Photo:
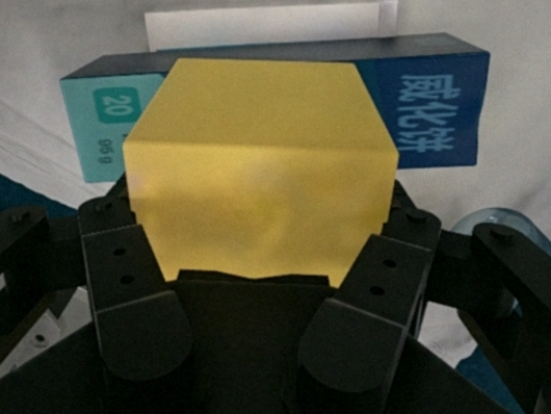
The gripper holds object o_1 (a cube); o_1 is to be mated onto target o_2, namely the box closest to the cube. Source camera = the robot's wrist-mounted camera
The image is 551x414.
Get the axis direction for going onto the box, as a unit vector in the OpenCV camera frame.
[0.05, -0.37, 0.93]

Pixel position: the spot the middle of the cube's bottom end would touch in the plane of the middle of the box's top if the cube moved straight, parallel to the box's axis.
(263, 128)

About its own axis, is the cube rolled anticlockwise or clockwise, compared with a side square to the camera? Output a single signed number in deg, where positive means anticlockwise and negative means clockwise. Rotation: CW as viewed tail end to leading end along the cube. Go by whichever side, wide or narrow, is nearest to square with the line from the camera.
1

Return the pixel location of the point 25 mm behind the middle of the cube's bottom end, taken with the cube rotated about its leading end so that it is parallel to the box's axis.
(260, 163)

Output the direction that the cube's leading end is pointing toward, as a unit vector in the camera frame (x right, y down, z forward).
[0.03, -0.44, 0.90]

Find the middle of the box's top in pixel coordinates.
(270, 123)

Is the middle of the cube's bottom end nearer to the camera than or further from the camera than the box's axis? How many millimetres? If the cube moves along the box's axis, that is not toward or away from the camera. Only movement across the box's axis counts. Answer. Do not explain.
3 mm further

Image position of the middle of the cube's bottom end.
(263, 137)

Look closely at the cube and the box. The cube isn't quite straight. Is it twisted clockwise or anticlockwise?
clockwise

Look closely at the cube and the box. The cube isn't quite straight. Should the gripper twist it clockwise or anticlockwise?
anticlockwise

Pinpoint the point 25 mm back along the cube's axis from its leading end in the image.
(261, 168)

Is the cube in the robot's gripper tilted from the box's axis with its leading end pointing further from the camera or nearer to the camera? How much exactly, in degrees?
5° nearer

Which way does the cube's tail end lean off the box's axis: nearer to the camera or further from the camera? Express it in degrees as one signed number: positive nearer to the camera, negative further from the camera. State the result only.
-5

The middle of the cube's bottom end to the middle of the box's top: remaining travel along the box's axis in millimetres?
11 mm

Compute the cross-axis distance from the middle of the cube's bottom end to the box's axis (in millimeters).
4
